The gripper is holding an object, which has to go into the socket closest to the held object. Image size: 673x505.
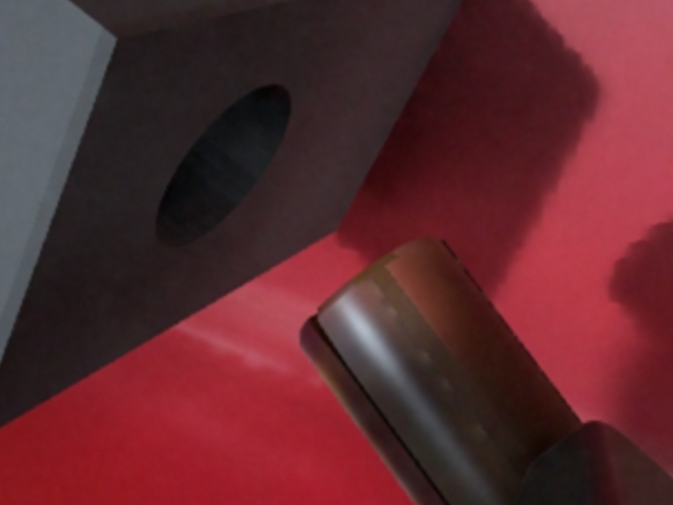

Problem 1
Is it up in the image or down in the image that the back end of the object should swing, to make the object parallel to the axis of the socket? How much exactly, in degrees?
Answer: 14.9 deg up
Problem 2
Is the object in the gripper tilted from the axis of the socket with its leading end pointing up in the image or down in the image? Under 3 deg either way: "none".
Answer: Up
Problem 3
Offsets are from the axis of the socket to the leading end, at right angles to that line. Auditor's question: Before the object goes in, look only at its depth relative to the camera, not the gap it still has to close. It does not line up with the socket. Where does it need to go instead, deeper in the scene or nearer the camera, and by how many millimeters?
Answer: Deeper in the scene, 4 mm
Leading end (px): (367, 287)
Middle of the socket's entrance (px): (225, 168)
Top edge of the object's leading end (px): (438, 233)
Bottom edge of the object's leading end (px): (296, 341)
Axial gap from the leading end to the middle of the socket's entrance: 12 mm
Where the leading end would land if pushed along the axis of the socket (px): (201, 157)
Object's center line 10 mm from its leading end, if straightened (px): (517, 405)
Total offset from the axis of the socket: 4 mm
